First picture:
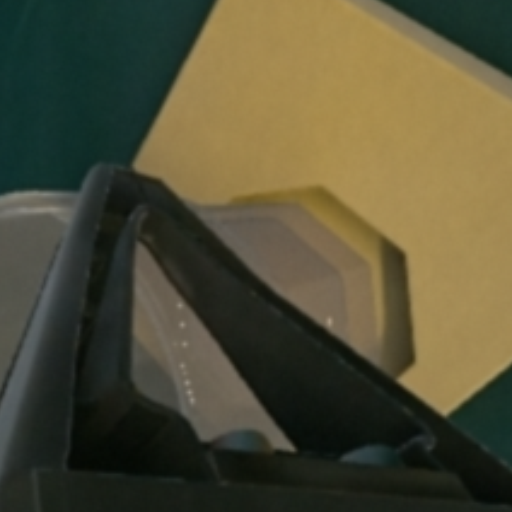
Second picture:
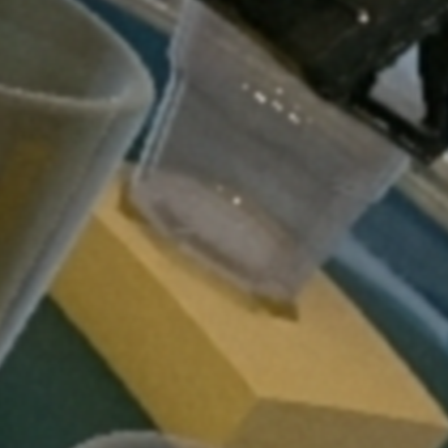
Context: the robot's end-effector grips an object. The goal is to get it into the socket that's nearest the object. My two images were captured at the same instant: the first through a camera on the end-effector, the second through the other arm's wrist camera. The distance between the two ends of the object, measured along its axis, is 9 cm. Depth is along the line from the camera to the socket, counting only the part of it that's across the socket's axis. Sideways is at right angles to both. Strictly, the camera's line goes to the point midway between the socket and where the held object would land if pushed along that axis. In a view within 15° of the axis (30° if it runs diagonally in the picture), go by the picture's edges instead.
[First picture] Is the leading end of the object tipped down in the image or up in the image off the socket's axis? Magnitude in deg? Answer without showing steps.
0°
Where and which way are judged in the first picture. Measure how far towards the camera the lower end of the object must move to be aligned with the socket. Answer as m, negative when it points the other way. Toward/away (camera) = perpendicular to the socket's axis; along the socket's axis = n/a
0.0038
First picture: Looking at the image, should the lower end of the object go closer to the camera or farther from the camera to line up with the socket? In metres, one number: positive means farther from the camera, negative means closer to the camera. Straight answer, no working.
-0.0038
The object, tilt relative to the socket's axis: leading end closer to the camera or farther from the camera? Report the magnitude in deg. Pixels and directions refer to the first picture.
1° closer
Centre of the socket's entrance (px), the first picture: (286, 307)
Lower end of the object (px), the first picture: (270, 310)
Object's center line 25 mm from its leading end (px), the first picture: (220, 328)
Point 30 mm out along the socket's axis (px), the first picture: (228, 329)
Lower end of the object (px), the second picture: (212, 238)
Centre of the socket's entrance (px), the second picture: (210, 248)
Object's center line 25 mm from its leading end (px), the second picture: (243, 182)
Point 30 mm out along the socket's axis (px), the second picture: (248, 181)
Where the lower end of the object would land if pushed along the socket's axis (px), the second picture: (209, 243)
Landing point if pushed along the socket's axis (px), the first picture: (274, 308)
